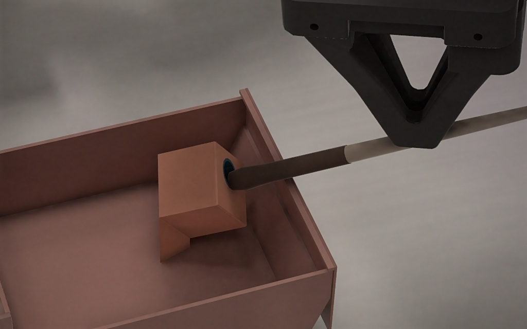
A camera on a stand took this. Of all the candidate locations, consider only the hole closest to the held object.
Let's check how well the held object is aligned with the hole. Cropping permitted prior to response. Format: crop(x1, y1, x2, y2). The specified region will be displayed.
crop(180, 130, 300, 250)
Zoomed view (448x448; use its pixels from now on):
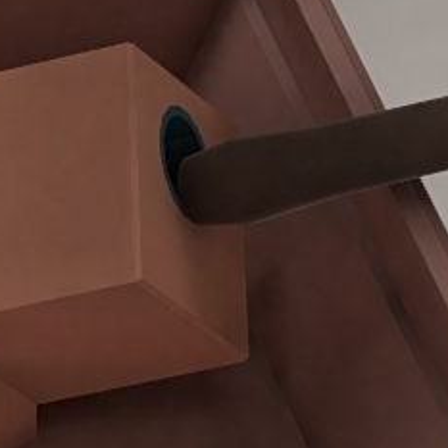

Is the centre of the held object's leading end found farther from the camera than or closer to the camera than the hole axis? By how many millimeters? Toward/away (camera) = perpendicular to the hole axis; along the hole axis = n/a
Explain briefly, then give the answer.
Leading end at [195, 192], hole at [185, 164]
Gap along the axis ≈ 0.6 mm
Pushed straight in, it lands at [189, 193]
Its miss has a component of 2.5 px closer to the camera
Scale that way ≈ 4.09 px/mm
Offset = 2.5 / 4.09 = 0.6 mm
So: 0.6 mm closer

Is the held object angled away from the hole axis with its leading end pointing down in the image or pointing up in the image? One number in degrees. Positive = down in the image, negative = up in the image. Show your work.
Leading end at [195, 192]
20 mm back along its center line: [381, 148]
If it were straight, that would be at [388, 150]
The difference has a component of 3.0 px up in the image
At about 10.74 px/mm, that's 3.0 / 10.74 = 0.3 mm
Its tail end leans asin(0.3 / 20) = 1° that way, so its leading end points down in the image
So: 1

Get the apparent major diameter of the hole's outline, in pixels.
99

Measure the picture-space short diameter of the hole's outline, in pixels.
38

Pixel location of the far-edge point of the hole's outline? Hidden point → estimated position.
[204, 160]

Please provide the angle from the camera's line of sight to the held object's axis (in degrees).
63

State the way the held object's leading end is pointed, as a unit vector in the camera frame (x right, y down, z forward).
[-0.88, 0.21, 0.43]
